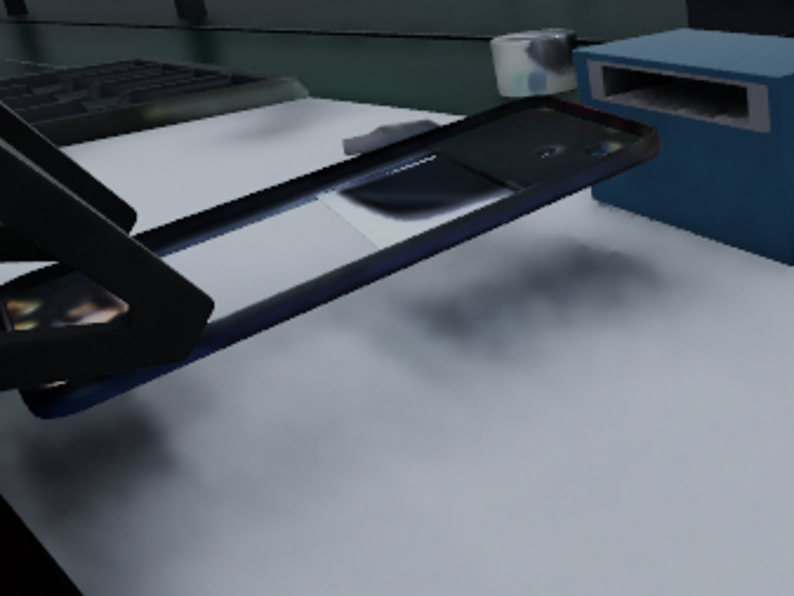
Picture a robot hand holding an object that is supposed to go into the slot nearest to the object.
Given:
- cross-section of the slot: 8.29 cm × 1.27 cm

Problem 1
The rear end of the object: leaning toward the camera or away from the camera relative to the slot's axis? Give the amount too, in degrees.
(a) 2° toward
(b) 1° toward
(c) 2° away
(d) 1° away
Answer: c

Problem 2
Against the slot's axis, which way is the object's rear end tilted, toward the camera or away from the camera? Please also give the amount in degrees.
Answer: Away, 2°

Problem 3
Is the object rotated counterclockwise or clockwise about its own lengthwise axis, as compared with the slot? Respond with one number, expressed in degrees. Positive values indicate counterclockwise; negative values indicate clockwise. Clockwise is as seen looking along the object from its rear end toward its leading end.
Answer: -3

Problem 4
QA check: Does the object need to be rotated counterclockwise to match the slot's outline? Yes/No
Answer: Yes

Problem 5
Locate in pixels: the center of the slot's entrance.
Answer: [669, 92]

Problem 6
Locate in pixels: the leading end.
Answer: [600, 118]

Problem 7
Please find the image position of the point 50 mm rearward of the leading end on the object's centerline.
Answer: [464, 170]

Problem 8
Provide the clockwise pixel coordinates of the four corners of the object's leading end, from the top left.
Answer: [544, 93], [661, 126], [665, 147], [548, 111]

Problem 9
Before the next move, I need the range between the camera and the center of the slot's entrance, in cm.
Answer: 32.4 cm

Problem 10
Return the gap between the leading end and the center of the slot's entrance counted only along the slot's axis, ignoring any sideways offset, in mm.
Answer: 29 mm

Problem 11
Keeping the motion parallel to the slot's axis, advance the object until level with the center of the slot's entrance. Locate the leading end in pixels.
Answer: [669, 101]

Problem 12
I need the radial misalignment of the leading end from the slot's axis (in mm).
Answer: 3 mm
